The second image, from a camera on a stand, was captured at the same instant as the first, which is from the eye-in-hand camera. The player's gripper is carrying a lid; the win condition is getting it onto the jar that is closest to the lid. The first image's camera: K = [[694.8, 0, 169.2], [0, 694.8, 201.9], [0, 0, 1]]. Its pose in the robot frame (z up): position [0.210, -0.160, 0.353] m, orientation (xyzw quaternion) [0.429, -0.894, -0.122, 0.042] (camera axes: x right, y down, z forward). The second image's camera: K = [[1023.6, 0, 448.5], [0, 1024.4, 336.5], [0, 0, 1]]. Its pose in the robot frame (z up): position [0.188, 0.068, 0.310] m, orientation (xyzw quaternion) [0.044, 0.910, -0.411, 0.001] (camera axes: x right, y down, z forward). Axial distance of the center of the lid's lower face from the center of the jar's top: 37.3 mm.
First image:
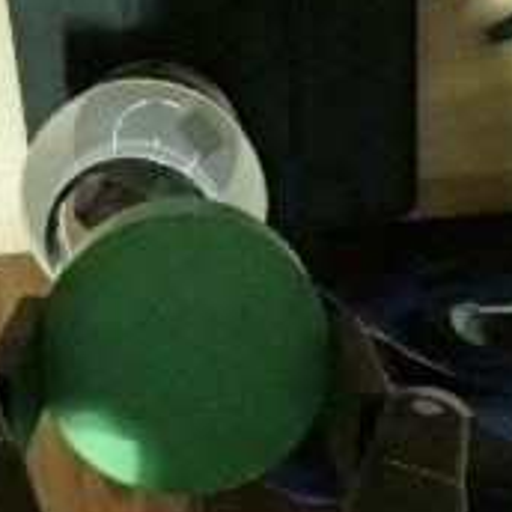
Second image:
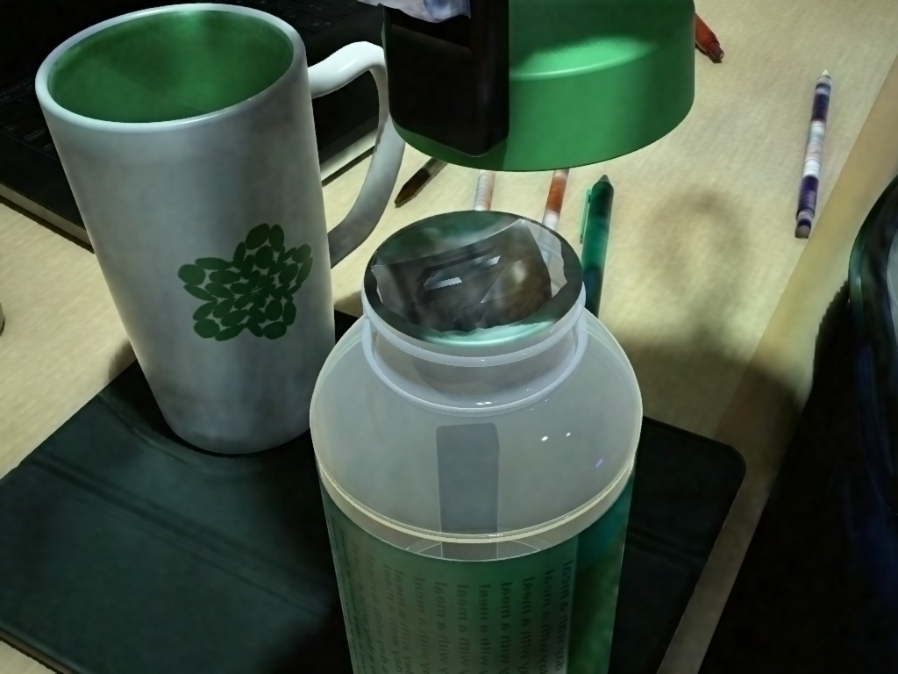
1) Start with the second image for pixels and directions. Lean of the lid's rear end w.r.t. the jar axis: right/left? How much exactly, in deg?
left, 4°

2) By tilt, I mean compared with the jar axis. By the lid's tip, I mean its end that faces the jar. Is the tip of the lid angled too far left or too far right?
Too far right

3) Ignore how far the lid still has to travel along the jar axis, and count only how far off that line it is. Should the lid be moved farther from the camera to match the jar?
No

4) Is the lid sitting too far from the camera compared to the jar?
Yes

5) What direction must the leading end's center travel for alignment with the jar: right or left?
left

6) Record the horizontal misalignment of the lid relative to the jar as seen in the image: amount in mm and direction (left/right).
14 mm right

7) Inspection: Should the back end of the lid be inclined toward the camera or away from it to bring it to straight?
The back end should be inclined 4° toward the camera.

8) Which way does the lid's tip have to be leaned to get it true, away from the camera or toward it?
Away
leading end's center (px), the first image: (182, 328)
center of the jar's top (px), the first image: (132, 243)
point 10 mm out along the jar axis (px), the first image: (129, 255)
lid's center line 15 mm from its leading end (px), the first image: (183, 354)
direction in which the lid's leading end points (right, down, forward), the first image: [0.01, -0.16, 0.99]
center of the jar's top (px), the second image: (472, 270)
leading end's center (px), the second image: (540, 99)
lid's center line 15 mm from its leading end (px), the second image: (536, 26)
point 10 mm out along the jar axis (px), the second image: (471, 233)
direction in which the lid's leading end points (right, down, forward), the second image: [0.10, 0.79, 0.61]
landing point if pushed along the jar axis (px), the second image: (536, 248)
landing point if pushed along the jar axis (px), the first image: (184, 270)
